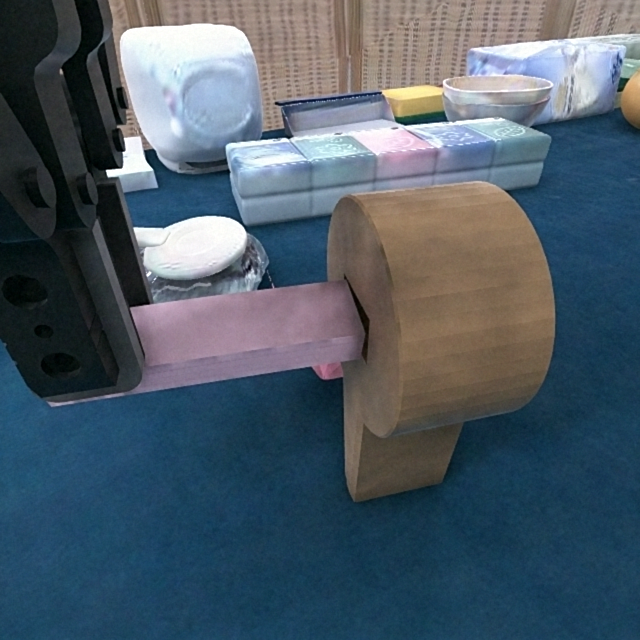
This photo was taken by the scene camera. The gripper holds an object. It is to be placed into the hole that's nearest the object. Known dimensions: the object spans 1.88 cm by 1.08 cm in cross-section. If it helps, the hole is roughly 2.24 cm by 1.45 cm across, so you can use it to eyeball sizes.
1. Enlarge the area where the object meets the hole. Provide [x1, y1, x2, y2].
[130, 180, 440, 490]
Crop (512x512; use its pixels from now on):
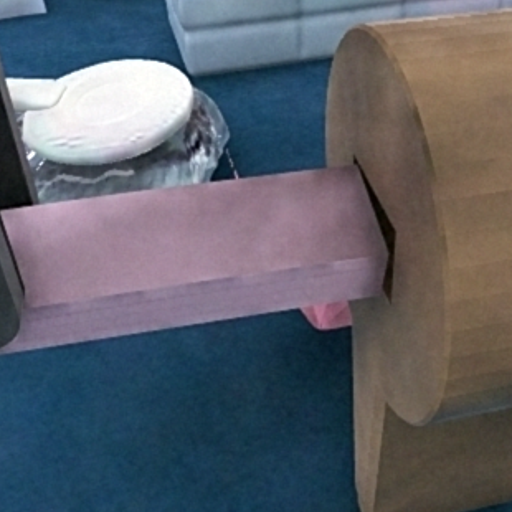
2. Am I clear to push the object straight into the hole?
Not yet. Roll the object 14 deg anticlockwise, as seen from its rear end. Then push it straight in.
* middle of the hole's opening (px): (371, 227)
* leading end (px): (368, 228)
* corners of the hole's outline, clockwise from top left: (353, 153), (396, 231), (391, 306), (352, 223)
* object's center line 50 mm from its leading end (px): (46, 273)
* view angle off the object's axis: 76 deg
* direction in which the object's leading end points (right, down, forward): [0.98, -0.13, 0.17]
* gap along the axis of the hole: 0.5 mm
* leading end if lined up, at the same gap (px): (368, 227)
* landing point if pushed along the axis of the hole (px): (371, 228)
